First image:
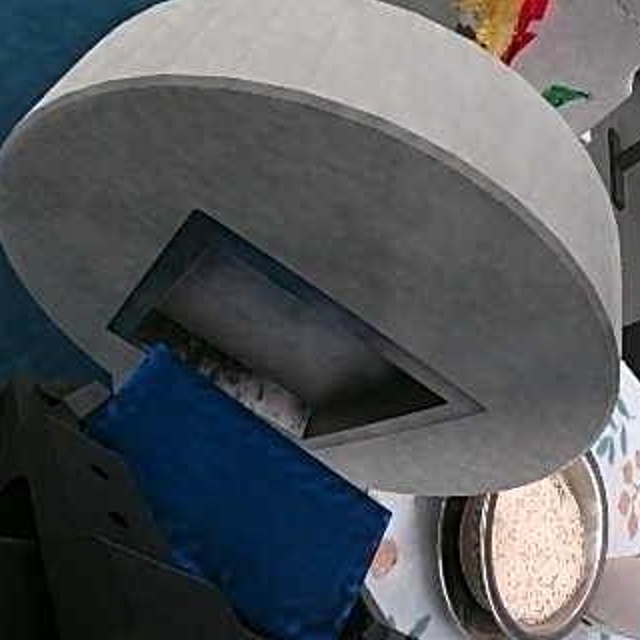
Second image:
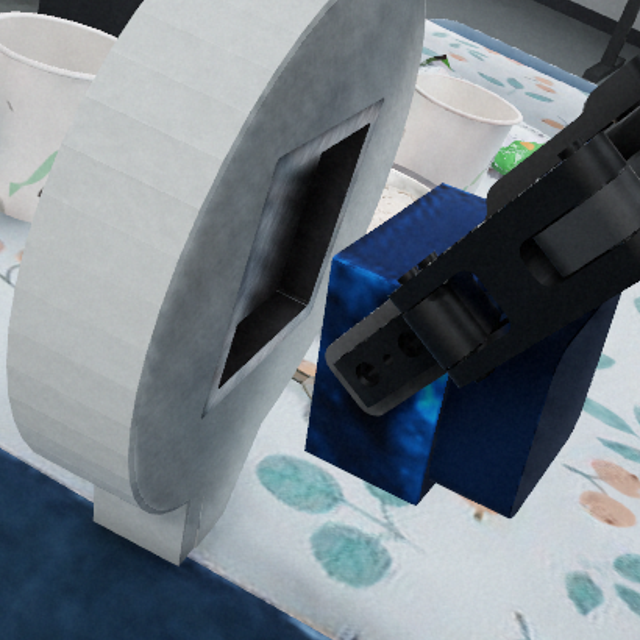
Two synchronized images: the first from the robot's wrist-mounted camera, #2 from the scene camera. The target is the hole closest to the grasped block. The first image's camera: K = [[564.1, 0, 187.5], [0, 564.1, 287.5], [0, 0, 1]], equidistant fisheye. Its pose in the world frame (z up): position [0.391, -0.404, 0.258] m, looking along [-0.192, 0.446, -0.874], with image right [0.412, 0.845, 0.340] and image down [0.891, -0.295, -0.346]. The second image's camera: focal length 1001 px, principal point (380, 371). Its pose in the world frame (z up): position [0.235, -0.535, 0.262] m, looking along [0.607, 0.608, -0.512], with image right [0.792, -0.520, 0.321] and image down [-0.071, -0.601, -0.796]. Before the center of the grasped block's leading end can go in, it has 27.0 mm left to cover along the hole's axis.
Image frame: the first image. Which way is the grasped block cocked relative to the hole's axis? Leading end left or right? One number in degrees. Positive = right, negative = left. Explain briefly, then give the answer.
Leading end at (224, 469)
20 mm back along its center line: (183, 534)
If it were straight, that would be at (190, 540)
The difference has a component of 8.9 px left
At about 4.17 px/mm, that's 8.9 / 4.17 = 2.1 mm
Its rear end leans asin(2.1 / 20) = 6° that way, so its leading end points right
=> 6
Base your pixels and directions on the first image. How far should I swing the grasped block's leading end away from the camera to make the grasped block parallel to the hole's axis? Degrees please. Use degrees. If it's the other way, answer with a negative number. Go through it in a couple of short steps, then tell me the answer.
If it were straight, the grasped block would be seen about 77° from end-on
It's seen about 66° from end-on
Its rear end leans 77 - 66 = 11° closer to the camera, so its leading end points farther from the camera
=> -11
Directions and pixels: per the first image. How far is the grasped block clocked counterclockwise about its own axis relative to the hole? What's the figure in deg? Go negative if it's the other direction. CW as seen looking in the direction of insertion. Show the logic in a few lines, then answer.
Across its leading end, its midline runs from (123, 395) to (320, 536)
Matched to the hole, that would run from (127, 390) to (312, 537)
So it's rolled about 6° counterclockwise
=> 6
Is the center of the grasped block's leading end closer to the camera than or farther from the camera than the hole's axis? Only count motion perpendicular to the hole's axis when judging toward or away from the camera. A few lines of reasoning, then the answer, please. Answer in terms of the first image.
The first image: leading end at (224, 469), hole at (270, 366)
The second image: leading end at (375, 314), hole at (297, 251)
Let g be the gap along the axis, d the offset away from the first image's camera, and s the offset to the right in the first image
s ≈ 0.3 mm
In the first image it looks 28.7 mm out along the axis: 0.91 g + 0.42 d = 28.7
In the second image it looks 6.6 mm across the axis (down is positive): 0.69 d - 0.73 s = 6.6
Solving: g = 27.0 mm, d = 9.9 mm
=> farther
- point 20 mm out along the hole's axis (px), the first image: (239, 435)
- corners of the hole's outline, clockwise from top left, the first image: (212, 241), (450, 403), (303, 439), (128, 333)
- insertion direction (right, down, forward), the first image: [0.43, -0.77, 0.47]
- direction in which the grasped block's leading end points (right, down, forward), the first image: [0.51, -0.62, 0.60]
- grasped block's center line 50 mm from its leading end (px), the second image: (533, 382)
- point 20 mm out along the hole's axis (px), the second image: (359, 281)
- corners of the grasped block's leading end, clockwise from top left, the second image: (332, 256), (444, 181), (407, 357), (303, 452)
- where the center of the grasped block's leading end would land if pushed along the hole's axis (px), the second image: (293, 274)
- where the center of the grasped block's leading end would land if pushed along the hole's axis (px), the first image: (265, 380)
